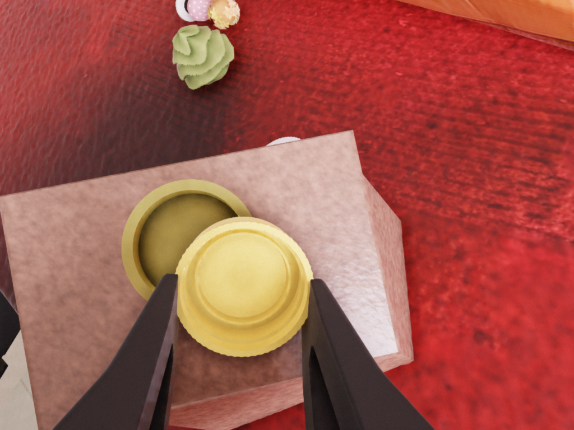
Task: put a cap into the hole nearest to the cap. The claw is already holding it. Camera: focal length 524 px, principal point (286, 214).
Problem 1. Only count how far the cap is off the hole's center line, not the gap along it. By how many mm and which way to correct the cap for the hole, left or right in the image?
14.7 mm left

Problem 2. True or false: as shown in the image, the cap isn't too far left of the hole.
True

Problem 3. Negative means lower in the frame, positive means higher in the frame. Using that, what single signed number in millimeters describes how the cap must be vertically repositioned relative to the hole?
+7.2 mm

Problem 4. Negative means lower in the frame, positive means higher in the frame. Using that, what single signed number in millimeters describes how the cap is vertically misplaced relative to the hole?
-7.2 mm

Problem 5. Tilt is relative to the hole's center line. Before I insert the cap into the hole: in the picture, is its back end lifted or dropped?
Dropped

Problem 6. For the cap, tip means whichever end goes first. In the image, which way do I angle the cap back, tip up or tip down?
Tip down
